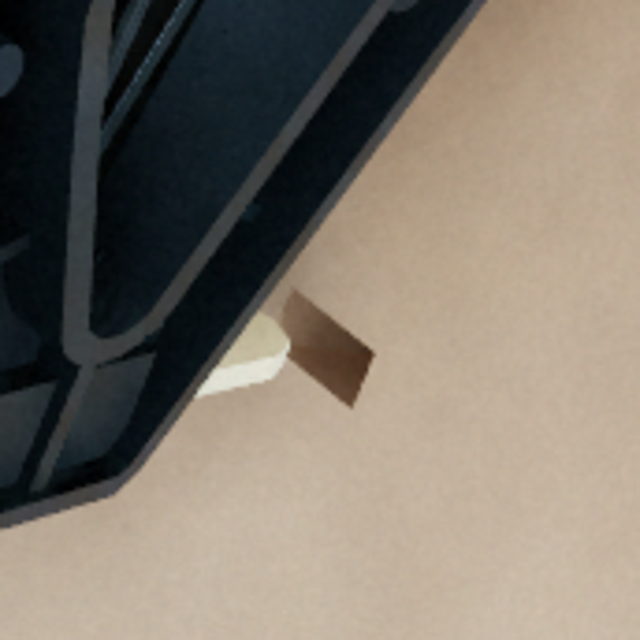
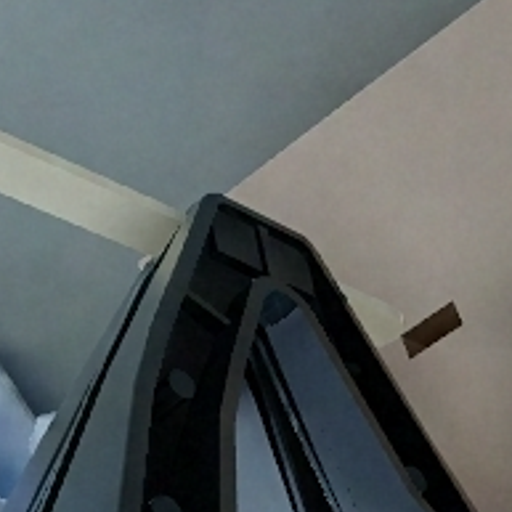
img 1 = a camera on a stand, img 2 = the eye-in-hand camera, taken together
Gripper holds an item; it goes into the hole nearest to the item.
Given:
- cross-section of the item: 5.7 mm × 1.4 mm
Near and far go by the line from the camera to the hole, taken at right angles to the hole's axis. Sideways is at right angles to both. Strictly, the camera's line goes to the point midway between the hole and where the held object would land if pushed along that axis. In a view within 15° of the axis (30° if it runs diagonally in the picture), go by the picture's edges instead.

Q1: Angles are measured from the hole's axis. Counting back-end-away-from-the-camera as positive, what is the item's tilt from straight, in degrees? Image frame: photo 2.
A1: 15 degrees

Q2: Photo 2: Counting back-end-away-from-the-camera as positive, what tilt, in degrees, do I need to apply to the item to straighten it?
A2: -15 degrees

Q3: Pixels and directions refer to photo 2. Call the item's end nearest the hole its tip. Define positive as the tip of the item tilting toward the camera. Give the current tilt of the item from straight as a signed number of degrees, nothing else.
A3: 15

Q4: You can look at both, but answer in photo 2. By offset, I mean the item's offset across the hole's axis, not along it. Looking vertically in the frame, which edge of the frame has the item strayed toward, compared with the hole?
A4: The bottom edge

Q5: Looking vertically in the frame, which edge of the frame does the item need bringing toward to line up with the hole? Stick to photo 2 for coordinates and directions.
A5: The top edge

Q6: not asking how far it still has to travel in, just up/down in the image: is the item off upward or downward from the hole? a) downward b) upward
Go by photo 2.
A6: a
